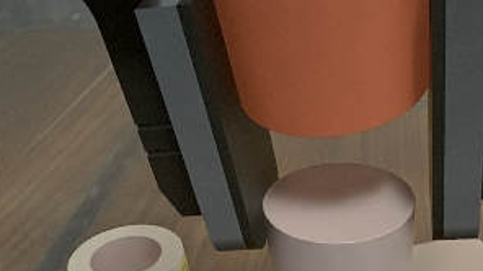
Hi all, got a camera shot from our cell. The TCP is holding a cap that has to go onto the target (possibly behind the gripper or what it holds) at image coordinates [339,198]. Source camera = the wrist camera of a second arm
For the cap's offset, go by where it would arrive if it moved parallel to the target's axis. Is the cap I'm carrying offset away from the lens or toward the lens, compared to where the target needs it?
It's offset away from the lens.
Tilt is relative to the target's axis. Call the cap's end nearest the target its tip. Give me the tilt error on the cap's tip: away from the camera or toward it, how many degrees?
Away from the camera, 8°
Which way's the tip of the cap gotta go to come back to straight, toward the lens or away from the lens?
Toward
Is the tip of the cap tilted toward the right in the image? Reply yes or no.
yes
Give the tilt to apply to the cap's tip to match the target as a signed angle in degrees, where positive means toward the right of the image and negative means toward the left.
-5°
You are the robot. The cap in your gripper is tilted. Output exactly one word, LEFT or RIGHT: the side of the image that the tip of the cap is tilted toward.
RIGHT
